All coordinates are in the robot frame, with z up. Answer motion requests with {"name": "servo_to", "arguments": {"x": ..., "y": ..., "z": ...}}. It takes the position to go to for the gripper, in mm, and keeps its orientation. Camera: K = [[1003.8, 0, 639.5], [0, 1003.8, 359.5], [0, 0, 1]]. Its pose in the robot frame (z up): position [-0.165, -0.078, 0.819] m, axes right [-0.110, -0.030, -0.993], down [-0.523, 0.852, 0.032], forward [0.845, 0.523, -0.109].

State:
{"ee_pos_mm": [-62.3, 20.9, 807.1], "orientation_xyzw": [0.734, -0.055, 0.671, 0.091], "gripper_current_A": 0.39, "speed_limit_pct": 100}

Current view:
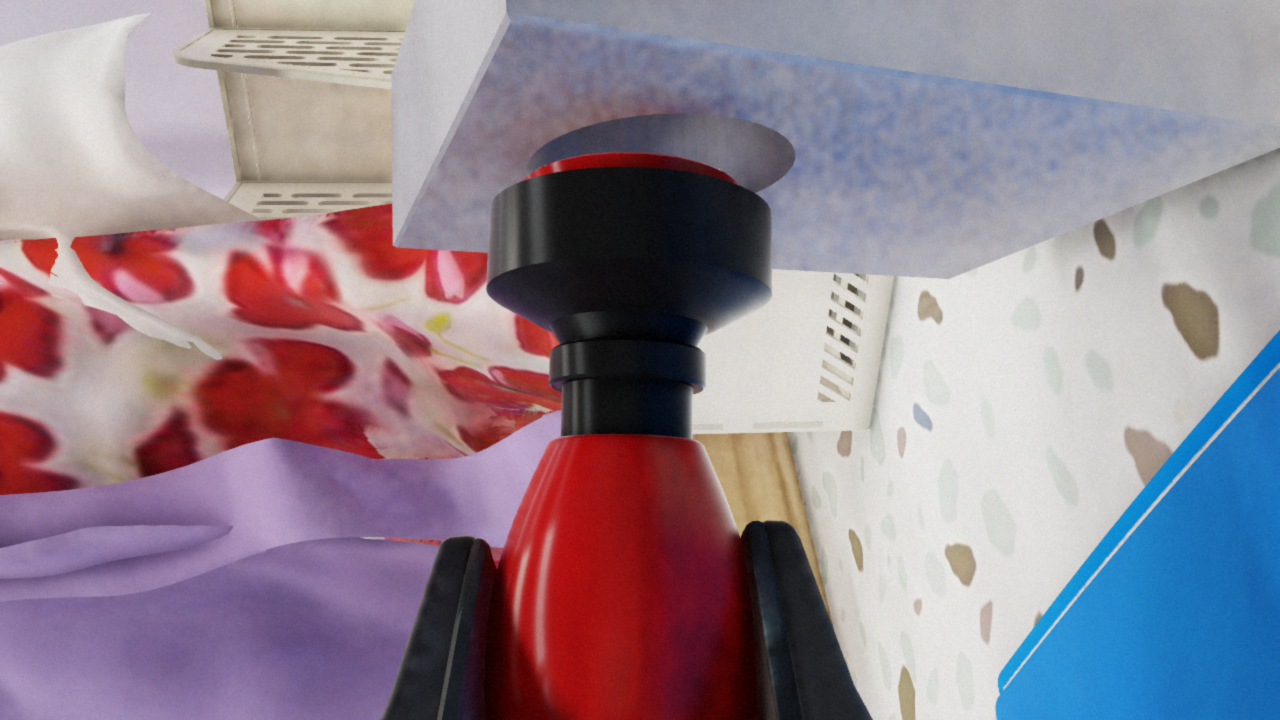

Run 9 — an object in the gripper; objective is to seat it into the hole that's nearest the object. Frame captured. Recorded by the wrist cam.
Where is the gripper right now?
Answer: [-62.3, 20.9, 807.1]

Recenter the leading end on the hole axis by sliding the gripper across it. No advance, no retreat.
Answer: {"name": "servo_to", "arguments": {"x": -56.3, "y": 26.3, "z": 801.6}}

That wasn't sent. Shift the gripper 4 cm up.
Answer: {"name": "servo_to", "arguments": {"x": -62.3, "y": 20.9, "z": 847.1}}
